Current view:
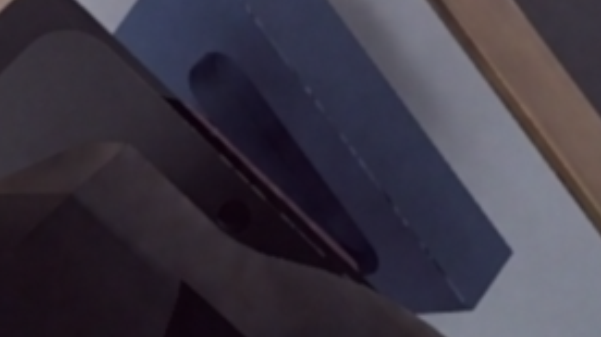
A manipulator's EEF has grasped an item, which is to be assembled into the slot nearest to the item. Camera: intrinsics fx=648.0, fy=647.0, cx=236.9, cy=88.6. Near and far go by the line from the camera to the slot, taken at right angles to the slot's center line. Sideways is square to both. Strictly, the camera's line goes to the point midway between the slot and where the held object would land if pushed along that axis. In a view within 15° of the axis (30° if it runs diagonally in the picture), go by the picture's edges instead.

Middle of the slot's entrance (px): (278, 168)
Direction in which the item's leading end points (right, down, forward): [0.59, -0.66, 0.46]
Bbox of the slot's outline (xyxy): [188, 52, 377, 278]
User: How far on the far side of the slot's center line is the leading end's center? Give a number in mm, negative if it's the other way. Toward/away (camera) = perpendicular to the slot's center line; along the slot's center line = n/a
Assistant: 0.0
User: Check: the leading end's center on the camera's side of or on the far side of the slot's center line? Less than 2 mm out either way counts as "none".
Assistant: none
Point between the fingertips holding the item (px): (183, 275)
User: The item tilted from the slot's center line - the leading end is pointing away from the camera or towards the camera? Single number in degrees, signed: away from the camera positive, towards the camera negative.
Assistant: -7
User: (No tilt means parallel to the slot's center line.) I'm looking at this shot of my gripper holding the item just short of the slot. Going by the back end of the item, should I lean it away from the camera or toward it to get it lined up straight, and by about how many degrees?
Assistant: Toward the camera, 7°
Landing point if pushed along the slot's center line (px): (279, 169)
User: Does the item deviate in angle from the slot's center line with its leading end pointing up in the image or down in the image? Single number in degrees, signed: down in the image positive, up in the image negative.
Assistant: -10
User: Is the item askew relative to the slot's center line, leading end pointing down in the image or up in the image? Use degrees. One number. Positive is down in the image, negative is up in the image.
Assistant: -10
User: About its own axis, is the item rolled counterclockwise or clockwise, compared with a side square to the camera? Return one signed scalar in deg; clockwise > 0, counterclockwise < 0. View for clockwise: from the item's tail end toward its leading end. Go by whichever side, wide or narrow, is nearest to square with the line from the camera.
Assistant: 12
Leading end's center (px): (260, 185)
